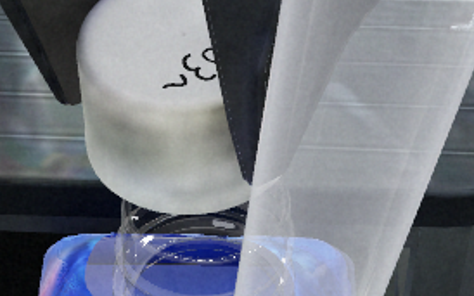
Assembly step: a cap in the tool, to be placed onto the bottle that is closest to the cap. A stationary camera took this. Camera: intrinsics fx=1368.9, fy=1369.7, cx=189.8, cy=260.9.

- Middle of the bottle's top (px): (206, 202)
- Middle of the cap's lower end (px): (192, 135)
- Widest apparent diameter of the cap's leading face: 212 px
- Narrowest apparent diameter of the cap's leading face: 152 px
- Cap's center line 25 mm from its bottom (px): (184, 36)
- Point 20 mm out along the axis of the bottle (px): (205, 126)
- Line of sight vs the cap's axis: 44 degrees
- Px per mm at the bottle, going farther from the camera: 3.5
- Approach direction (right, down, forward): [0.02, 0.68, 0.74]
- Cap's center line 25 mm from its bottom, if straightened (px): (190, 30)
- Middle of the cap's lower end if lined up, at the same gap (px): (205, 140)
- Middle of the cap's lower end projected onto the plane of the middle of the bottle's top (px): (193, 197)
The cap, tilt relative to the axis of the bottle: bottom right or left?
Right
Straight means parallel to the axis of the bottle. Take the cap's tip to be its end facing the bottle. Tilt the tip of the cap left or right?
Left
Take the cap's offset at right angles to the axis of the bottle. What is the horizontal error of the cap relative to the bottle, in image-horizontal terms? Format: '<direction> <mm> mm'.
left 2.6 mm
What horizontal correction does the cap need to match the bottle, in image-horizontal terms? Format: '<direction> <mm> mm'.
right 2.6 mm
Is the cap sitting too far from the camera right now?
Yes
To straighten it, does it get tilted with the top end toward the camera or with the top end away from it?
Top away
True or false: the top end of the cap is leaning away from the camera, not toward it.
False
